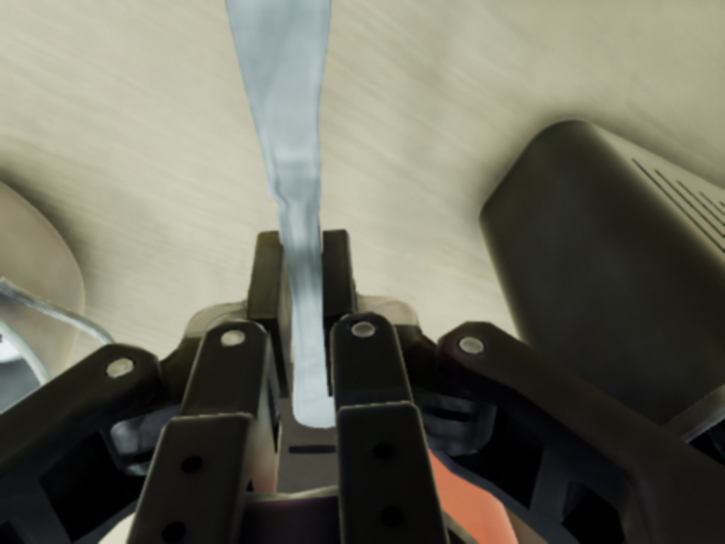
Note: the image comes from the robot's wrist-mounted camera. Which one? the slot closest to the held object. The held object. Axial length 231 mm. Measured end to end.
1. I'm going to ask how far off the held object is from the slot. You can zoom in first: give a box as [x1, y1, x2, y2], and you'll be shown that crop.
[170, 224, 490, 544]
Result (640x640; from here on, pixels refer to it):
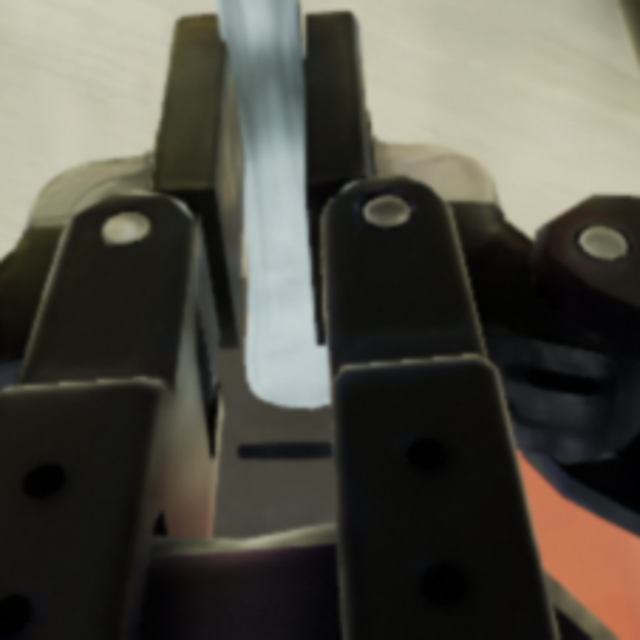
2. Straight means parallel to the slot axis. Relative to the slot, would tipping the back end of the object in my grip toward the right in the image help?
Yes
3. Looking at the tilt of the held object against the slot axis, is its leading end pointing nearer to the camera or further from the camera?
further
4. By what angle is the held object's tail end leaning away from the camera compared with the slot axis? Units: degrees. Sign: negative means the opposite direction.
-6
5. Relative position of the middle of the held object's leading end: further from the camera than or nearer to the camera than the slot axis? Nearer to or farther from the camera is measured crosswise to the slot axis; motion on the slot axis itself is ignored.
nearer
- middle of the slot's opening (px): [290, 451]
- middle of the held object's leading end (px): [311, 402]
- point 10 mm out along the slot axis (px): [294, 424]
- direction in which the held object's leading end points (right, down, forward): [0.01, 0.69, 0.73]
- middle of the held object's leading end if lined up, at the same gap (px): [303, 365]
